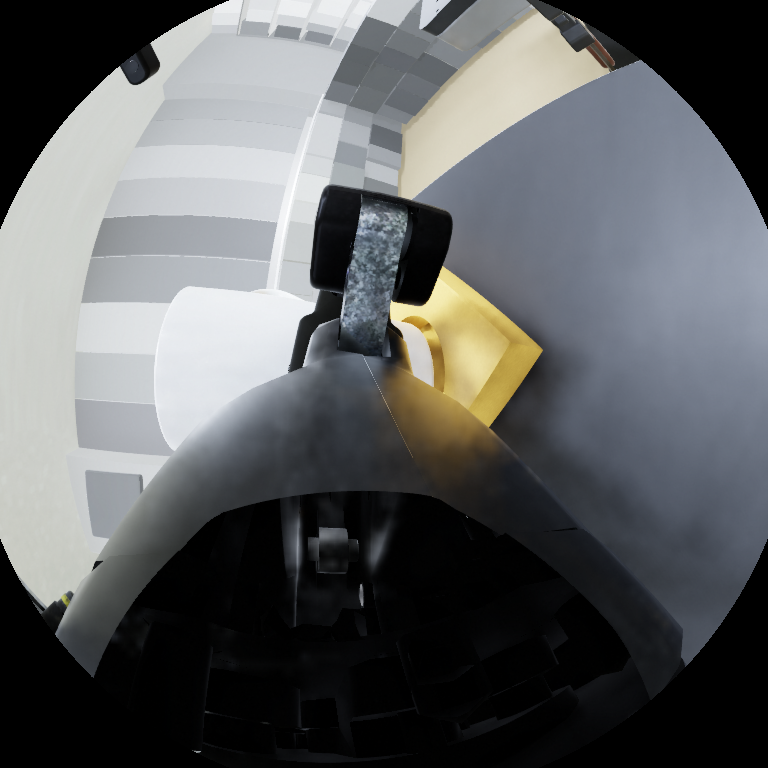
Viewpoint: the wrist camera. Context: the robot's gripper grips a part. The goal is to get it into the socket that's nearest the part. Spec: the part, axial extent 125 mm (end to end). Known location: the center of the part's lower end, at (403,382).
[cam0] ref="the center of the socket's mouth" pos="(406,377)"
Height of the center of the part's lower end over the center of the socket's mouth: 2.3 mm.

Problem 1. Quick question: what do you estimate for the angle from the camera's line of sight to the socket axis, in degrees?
60

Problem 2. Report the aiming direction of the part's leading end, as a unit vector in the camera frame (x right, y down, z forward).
[0.92, 0.05, 0.38]

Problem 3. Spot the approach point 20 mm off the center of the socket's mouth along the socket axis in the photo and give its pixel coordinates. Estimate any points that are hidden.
(376,375)

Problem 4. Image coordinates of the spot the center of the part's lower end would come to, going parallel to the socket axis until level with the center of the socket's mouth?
(407,382)

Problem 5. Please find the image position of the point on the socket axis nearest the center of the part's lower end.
(403,377)

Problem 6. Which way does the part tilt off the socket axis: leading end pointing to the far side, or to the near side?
Near side

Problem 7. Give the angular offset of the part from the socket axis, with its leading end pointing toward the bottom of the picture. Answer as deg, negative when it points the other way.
0

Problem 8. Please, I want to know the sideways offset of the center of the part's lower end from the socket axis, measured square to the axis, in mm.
4

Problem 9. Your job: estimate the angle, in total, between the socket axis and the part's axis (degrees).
3
